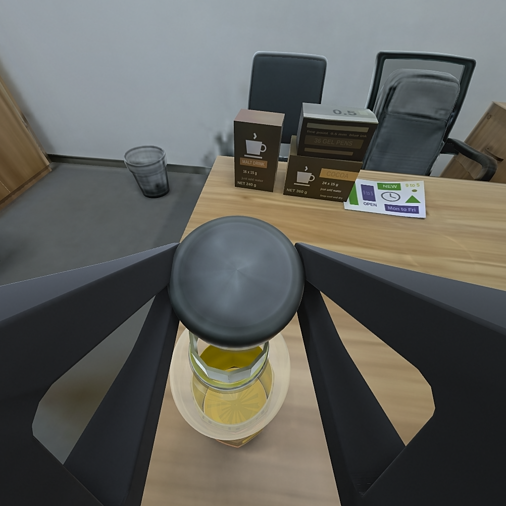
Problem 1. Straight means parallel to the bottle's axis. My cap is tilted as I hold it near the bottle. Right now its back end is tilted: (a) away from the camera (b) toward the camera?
b

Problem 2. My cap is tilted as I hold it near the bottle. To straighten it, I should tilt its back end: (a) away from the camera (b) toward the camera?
a

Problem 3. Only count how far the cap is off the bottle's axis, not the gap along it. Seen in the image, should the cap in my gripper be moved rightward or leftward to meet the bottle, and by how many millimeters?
Leftward, 3.7 mm

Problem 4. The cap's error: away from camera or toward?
Away from the camera.

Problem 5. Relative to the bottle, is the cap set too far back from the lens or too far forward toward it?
Too far back from the lens, 4.1 mm.
